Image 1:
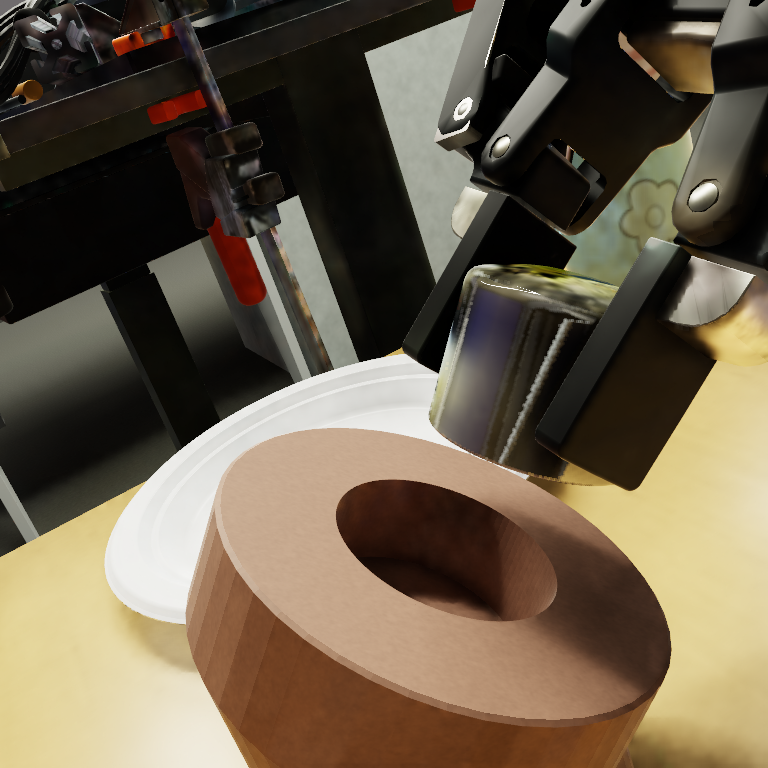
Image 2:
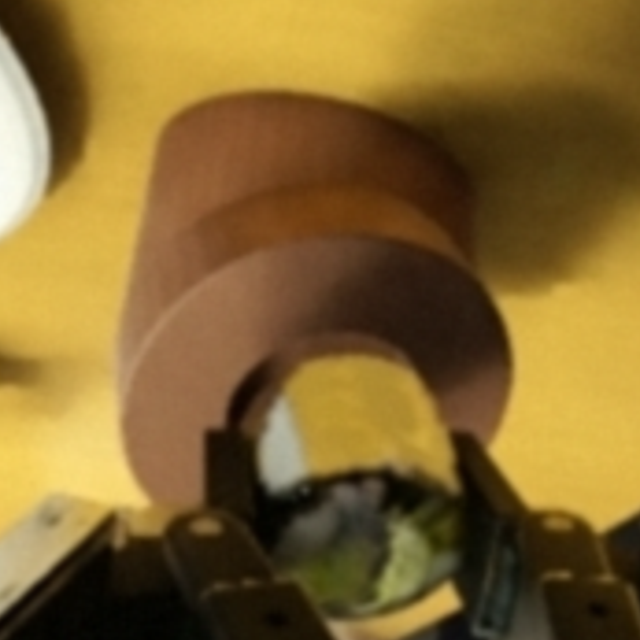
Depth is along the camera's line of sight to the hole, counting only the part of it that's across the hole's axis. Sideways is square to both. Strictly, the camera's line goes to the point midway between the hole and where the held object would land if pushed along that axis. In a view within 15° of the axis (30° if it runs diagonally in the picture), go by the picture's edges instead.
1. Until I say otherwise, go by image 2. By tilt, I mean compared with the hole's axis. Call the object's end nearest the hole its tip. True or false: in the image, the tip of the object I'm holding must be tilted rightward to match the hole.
False

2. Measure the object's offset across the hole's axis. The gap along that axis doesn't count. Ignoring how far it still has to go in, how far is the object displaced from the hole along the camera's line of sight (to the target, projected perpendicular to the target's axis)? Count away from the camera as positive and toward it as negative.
-12 mm

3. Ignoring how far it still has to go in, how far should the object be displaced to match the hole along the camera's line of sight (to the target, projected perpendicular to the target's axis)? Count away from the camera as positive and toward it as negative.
+12 mm
